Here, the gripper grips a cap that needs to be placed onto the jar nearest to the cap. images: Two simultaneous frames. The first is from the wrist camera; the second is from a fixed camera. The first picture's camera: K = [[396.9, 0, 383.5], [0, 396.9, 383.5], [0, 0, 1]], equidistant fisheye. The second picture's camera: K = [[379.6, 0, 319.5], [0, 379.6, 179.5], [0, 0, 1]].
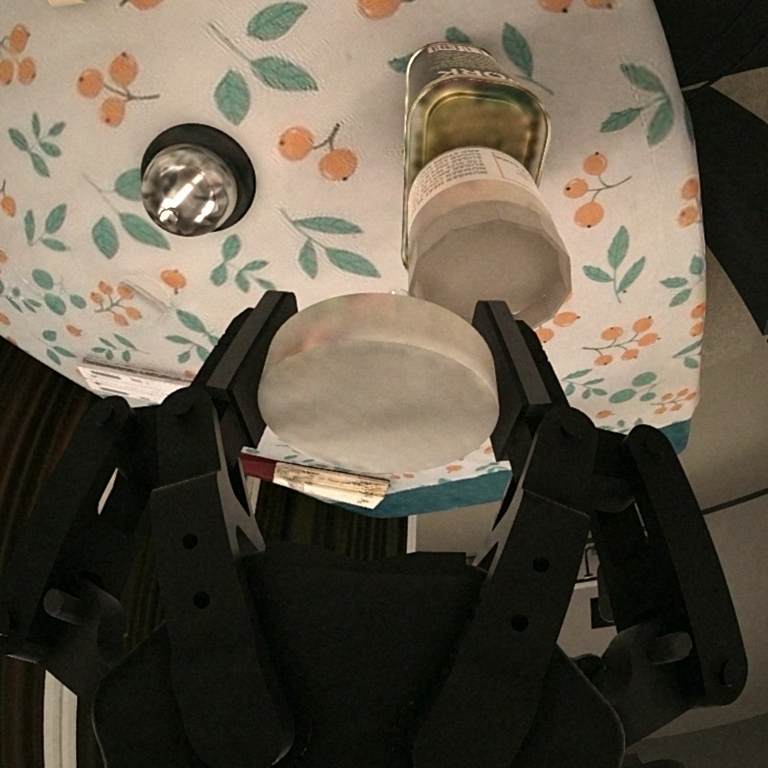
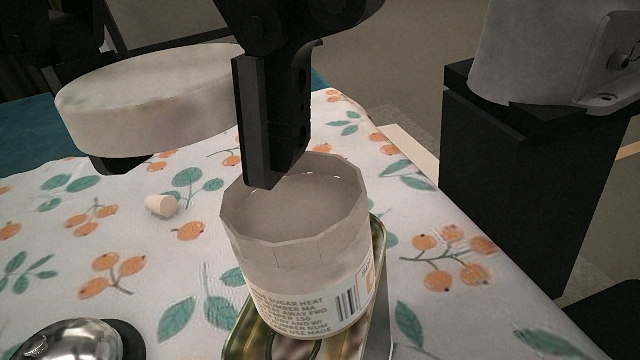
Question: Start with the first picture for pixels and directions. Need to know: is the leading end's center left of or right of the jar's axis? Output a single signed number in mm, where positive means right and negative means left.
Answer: -30.9
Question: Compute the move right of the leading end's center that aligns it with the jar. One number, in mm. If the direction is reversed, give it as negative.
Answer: 30.9
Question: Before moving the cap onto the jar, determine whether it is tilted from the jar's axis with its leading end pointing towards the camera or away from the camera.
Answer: Away
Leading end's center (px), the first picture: (380, 379)
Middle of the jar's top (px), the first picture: (492, 289)
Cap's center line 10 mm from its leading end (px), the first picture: (377, 414)
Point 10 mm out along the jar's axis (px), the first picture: (497, 314)
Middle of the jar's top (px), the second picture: (292, 191)
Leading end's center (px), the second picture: (174, 111)
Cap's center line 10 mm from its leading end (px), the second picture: (162, 79)
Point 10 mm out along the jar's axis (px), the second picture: (286, 166)
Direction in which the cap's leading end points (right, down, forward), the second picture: [0.13, 0.83, 0.54]
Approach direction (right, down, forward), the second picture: [0.14, 0.79, 0.60]
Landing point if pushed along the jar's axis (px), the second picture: (207, 190)
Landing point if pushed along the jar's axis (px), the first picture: (385, 291)
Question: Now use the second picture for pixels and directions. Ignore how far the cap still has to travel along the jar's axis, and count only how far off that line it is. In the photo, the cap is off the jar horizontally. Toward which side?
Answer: The left side
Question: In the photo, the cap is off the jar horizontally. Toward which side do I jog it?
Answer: The right side
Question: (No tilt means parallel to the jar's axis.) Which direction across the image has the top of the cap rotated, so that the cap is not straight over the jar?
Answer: Right
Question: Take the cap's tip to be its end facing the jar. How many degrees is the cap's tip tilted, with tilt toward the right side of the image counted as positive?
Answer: -2°
